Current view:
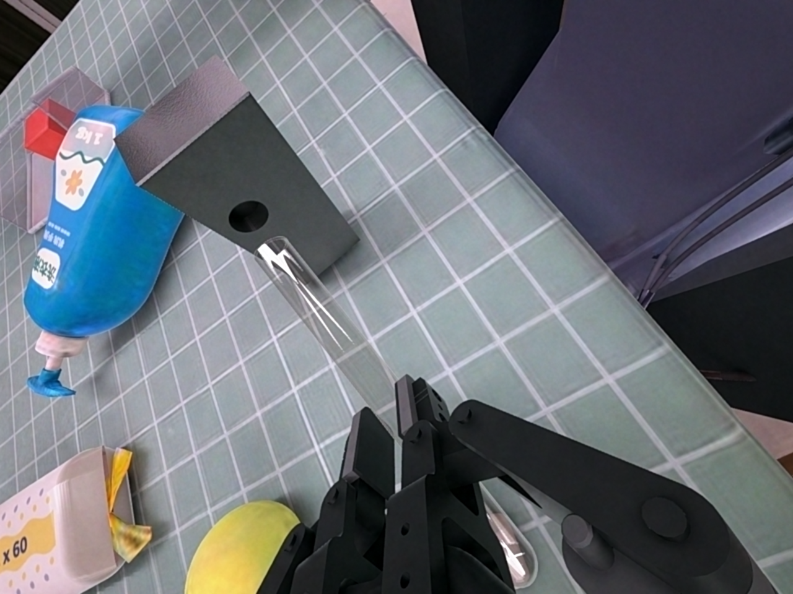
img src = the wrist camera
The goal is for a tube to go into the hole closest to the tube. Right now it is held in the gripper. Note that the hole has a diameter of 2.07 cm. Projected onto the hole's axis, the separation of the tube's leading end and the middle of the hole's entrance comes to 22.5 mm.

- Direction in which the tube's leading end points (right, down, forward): [-0.63, -0.77, 0.10]
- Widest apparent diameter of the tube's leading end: 39 px
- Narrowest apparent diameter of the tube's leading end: 18 px
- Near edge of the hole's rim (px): (240, 203)
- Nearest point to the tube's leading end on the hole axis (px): (268, 244)
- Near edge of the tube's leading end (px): (265, 240)

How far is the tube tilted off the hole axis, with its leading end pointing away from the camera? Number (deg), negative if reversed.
-14

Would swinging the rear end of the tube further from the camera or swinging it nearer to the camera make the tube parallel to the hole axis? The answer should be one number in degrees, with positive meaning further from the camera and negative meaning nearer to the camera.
-14
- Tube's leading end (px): (270, 248)

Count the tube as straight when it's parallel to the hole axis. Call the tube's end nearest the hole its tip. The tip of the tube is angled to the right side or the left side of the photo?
It is angled to the left side.
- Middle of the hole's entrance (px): (249, 217)

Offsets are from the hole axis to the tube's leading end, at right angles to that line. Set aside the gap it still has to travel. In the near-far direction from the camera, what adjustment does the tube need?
Move it nearer the camera.

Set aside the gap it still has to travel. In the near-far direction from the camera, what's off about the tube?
It's too far from the camera.
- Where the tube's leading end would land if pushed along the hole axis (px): (252, 221)
